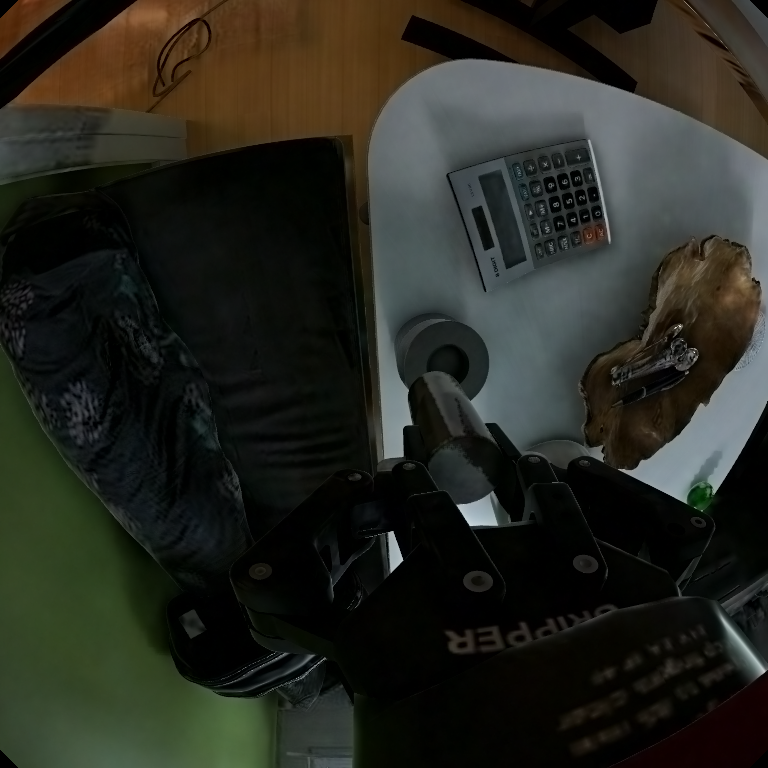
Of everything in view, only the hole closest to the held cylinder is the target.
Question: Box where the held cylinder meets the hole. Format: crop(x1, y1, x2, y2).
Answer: crop(270, 280, 570, 580)
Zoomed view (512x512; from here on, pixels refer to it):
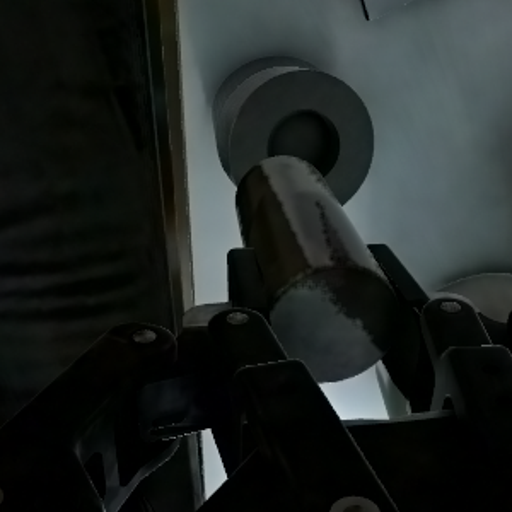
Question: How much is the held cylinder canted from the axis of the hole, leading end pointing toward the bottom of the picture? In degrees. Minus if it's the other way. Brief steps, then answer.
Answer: Leading end at (281, 200)
50 mm back along its center line: (308, 266)
If it were straight, that would be at (331, 248)
The difference has a component of 16.5 px toward the bottom of the picture
At about 3.51 px/mm, that's 16.5 / 3.51 = 4.7 mm
Its rear end leans asin(4.7 / 50) = 5° that way, so its leading end points toward the top of the picture
Answer: -5
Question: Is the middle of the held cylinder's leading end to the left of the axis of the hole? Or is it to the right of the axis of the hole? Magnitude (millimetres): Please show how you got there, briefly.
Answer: Leading end at (281, 200), hole at (304, 147)
Gap along the axis ≈ 79.9 mm
Pushed straight in, it lands at (234, 155)
Its miss has a component of 69.4 px left
Scale that way ≈ 2.06 px/mm
Offset = 69.4 / 2.06 = 33.7 mm
Answer: left, 33.7 mm
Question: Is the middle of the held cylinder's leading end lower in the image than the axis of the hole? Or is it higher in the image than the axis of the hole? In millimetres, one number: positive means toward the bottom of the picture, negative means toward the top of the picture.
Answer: 2.8
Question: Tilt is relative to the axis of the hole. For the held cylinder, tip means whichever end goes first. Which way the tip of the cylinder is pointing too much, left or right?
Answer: It points too much to the right.
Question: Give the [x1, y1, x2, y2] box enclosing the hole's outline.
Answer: [267, 109, 340, 184]
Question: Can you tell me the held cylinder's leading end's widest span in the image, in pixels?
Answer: 94 px
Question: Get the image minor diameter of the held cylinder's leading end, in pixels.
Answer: 86 px
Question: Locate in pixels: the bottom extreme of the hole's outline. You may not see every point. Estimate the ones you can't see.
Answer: (302, 185)
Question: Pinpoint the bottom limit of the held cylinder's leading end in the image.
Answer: (279, 243)
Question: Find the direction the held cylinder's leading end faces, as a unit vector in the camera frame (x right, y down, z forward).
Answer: [-0.01, -0.32, 0.95]
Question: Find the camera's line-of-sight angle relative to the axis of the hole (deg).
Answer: 21 degrees
